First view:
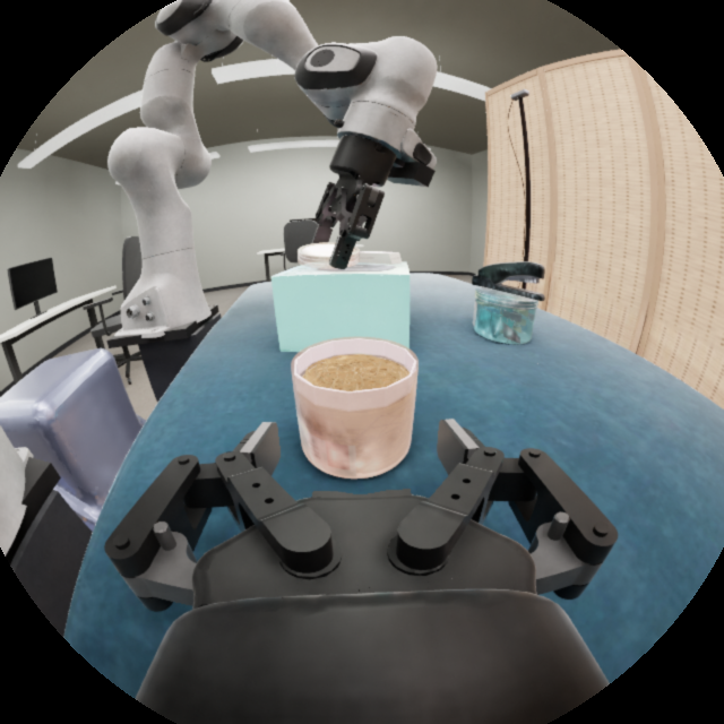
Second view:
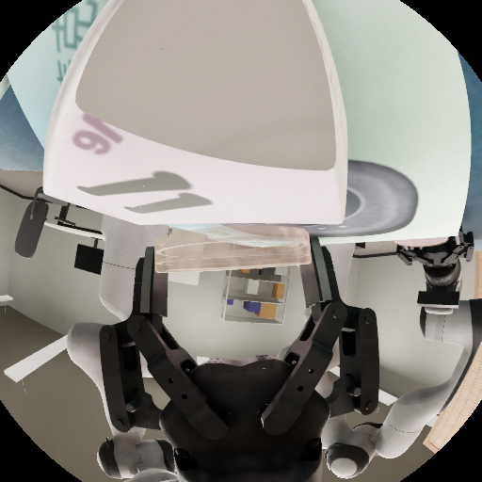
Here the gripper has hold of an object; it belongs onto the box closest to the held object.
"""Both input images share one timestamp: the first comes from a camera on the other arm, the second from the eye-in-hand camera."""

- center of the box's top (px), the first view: (349,265)
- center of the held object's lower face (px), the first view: (328,259)
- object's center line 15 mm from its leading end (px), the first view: (328,249)
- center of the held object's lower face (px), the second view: (232,242)
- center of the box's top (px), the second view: (236,208)
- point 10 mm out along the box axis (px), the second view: (232,231)
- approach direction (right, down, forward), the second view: [0.14, -0.98, 0.16]
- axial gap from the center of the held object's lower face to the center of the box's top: 10 mm
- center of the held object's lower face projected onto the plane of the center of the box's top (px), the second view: (234,224)
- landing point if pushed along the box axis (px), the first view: (328,267)

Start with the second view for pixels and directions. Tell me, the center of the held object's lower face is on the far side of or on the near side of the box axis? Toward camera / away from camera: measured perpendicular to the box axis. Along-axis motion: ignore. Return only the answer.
far side

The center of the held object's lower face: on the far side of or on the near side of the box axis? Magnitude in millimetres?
far side, 29 mm

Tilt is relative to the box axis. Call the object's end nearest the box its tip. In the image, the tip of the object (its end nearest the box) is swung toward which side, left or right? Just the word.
left

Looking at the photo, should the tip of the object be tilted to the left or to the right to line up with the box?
To the right.
